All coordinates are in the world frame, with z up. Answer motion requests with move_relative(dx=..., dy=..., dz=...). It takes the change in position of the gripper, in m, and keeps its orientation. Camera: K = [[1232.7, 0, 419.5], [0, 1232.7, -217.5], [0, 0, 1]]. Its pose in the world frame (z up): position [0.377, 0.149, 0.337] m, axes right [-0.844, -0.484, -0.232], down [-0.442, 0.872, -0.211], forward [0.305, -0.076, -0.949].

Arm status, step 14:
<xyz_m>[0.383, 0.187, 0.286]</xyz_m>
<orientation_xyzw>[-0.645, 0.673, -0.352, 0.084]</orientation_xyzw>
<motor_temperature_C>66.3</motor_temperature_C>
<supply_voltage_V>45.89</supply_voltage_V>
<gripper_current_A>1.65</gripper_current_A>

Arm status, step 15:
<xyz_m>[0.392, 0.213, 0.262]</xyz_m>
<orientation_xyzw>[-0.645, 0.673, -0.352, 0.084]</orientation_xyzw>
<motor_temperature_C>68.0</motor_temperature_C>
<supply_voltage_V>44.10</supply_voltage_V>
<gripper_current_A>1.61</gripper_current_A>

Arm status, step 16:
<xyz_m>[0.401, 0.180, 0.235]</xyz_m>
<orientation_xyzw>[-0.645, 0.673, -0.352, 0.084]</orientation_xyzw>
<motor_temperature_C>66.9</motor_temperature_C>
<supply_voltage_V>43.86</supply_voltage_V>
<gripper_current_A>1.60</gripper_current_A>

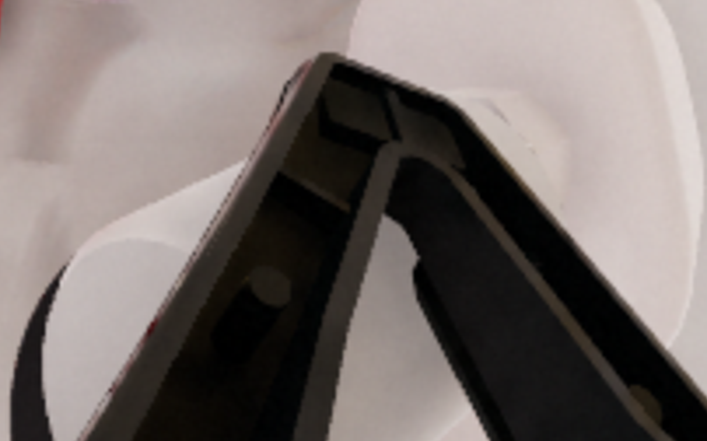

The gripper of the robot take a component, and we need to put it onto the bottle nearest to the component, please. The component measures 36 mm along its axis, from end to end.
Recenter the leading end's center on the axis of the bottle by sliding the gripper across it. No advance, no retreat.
move_relative(dx=0.005, dy=0.001, dz=0.000)

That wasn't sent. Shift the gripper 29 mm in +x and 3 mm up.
move_relative(dx=0.029, dy=0.000, dz=0.003)

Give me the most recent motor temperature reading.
66.9 C
